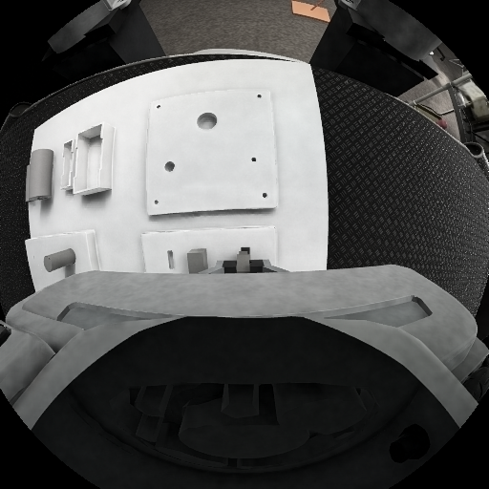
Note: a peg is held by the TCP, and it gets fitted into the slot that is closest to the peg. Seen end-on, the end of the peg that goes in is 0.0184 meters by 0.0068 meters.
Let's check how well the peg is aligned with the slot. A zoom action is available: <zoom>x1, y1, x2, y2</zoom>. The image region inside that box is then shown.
<zoom>200, 210, 300, 310</zoom>
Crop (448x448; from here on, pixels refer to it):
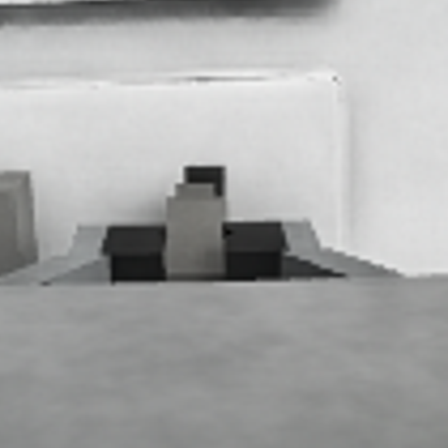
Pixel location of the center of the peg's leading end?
(194, 230)
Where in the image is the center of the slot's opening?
(206, 217)
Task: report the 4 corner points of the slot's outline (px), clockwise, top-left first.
(183, 166), (225, 164), (228, 267), (188, 269)
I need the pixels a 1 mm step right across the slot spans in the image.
5.5
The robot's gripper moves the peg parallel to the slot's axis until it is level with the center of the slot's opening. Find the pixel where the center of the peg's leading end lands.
(194, 227)
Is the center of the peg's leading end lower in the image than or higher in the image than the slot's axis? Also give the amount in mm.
lower, 2 mm
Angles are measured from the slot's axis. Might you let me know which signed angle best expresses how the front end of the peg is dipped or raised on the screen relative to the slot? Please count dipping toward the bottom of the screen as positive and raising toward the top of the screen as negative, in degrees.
-10.5°
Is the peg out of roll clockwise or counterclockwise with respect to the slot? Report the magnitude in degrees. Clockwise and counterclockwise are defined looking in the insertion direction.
clockwise, 2.5°
